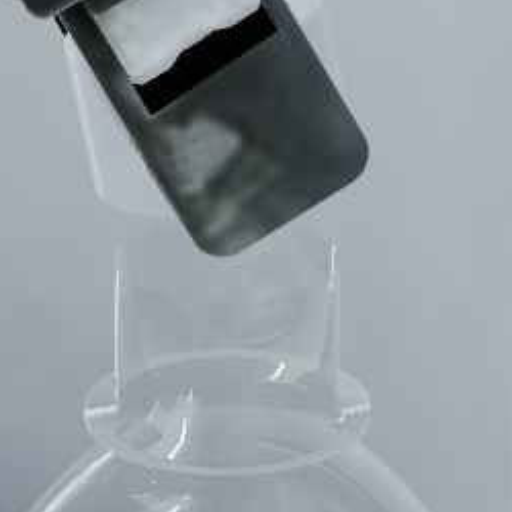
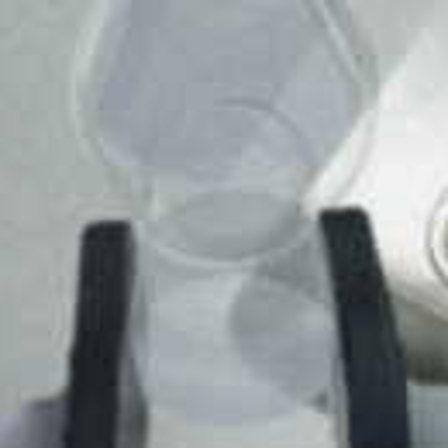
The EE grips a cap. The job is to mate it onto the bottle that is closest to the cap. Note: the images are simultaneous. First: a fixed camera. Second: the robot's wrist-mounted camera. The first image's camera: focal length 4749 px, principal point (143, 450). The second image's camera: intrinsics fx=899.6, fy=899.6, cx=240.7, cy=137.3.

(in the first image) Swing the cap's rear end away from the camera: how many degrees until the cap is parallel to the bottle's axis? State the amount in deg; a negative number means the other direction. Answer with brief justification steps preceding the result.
If it were straight, the cap would be seen about 69° from end-on
It's seen about 67° from end-on
Its rear end leans 69 - 67 = 2° towards the camera, so its leading end points away from the camera
Final answer: 2
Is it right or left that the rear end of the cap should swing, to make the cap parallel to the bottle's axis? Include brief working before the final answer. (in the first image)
Leading end at (223, 158)
10 mm back along its center line: (206, 77)
If it were straight, that would be at (223, 74)
The difference has a component of 16.4 px left
At about 8.99 px/mm, that's 16.4 / 8.99 = 1.8 mm
Its rear end leans asin(1.8 / 10) = 10° that way, so its leading end points right
Final answer: right
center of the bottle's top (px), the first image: (227, 400)
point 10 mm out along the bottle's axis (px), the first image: (226, 319)
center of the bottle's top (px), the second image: (226, 183)
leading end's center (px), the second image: (231, 268)
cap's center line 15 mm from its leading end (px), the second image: (234, 342)
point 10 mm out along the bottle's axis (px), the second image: (227, 208)
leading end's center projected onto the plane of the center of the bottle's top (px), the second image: (229, 184)
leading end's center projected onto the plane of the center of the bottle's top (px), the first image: (225, 402)
